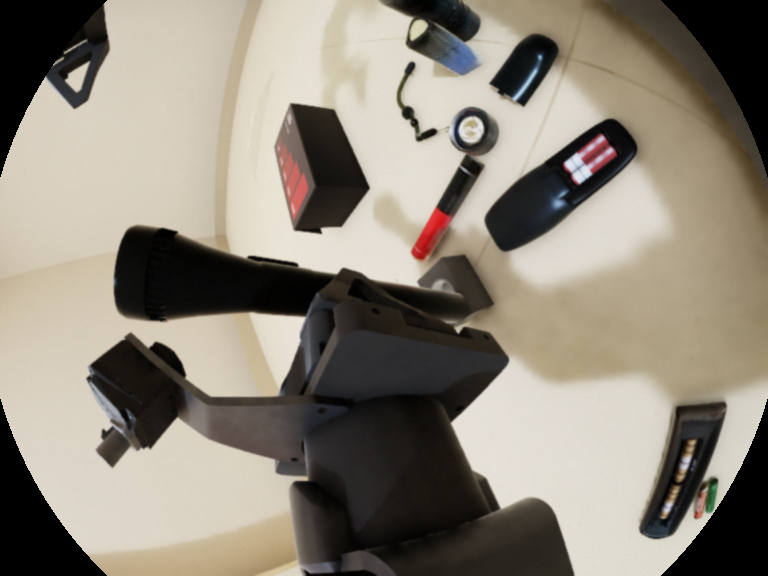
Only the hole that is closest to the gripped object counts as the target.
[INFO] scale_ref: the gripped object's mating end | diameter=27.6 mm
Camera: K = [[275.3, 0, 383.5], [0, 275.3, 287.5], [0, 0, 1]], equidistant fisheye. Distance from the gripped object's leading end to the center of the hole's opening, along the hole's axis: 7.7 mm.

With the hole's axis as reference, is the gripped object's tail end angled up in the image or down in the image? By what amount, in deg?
Up, 14.4 degrees
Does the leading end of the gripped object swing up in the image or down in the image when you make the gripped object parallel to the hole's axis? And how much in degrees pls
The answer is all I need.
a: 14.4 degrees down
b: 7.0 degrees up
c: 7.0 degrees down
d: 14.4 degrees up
d
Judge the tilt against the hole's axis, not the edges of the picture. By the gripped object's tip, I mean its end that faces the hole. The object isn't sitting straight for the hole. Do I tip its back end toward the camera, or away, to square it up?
Away
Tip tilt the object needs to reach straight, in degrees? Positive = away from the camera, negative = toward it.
-5.2°
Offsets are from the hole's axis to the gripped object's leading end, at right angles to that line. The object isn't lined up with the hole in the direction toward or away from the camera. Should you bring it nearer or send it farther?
Farther
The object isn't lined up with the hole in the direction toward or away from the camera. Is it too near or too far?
Too near
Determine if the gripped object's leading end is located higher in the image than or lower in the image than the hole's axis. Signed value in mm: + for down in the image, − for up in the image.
+15.0
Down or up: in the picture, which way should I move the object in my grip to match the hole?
up
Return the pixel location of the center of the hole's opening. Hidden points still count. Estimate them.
(442,295)
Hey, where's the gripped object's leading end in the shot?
(455,307)
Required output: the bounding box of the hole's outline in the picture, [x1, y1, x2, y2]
[431, 280, 454, 310]
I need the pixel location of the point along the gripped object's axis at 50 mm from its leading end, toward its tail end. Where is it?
(417,304)
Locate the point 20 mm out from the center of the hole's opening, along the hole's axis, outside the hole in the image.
(428,299)
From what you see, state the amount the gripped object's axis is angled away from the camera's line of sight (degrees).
36.6 degrees
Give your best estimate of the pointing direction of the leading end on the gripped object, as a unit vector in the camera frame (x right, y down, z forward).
[0.78, 0.11, 0.62]
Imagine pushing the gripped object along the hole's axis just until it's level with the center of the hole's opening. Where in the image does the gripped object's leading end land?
(460,306)
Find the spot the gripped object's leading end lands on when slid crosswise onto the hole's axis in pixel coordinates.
(437,296)
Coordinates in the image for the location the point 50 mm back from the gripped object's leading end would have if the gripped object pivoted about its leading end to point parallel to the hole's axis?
(416,320)
